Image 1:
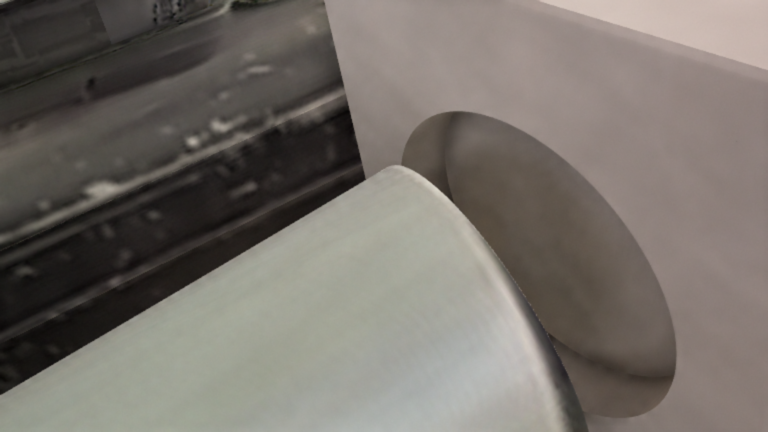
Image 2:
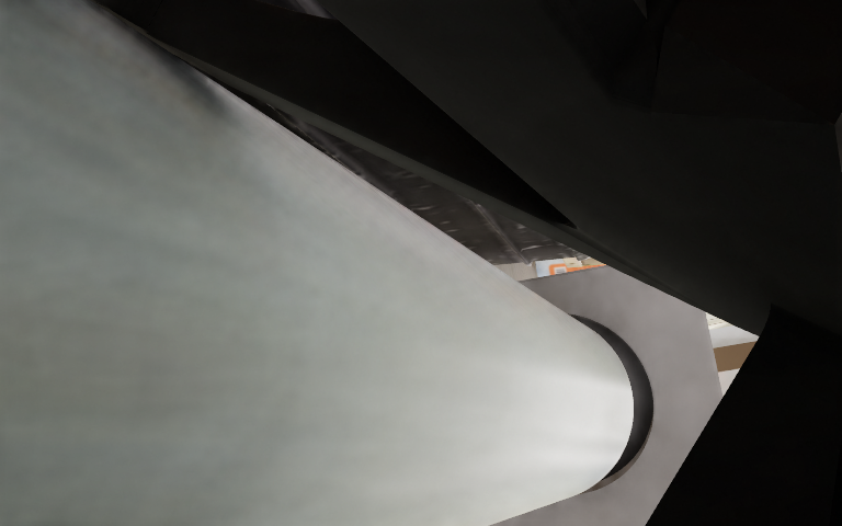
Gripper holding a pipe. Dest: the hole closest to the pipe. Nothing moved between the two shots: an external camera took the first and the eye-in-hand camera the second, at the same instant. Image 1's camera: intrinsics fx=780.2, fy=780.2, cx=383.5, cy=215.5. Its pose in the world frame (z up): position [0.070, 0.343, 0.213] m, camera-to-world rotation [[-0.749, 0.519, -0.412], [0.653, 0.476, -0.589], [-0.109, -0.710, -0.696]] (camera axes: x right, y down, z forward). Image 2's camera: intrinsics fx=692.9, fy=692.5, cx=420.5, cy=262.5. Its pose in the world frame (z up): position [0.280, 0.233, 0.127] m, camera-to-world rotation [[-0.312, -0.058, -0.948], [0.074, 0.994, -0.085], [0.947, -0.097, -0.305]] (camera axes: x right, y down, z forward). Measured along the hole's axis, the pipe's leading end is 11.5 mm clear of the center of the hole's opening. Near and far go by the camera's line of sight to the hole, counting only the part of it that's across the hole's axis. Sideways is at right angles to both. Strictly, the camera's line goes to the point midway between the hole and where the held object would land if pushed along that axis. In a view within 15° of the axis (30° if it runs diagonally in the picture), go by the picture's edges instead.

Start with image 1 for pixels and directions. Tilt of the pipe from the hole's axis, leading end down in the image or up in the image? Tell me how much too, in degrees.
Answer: down, 5.6°

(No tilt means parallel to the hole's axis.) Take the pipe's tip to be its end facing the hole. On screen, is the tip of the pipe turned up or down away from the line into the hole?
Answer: down

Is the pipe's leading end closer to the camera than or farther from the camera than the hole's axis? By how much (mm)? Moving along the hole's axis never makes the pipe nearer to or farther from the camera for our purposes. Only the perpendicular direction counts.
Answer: farther, 6 mm

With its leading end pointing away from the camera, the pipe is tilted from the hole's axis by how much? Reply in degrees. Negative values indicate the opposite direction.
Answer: -10.5

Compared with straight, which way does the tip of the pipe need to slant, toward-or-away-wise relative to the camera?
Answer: Away from the camera
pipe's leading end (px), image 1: [477, 318]
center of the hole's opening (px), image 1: [519, 271]
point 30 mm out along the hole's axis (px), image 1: [415, 356]
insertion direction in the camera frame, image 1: [0.75, -0.52, 0.41]
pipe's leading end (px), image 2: [537, 404]
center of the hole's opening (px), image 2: [557, 403]
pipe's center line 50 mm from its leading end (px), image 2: [496, 398]
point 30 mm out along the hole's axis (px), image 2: [547, 413]
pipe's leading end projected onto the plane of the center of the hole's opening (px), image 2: [541, 400]
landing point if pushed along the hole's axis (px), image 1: [514, 287]

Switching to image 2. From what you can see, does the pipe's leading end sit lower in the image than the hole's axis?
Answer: no
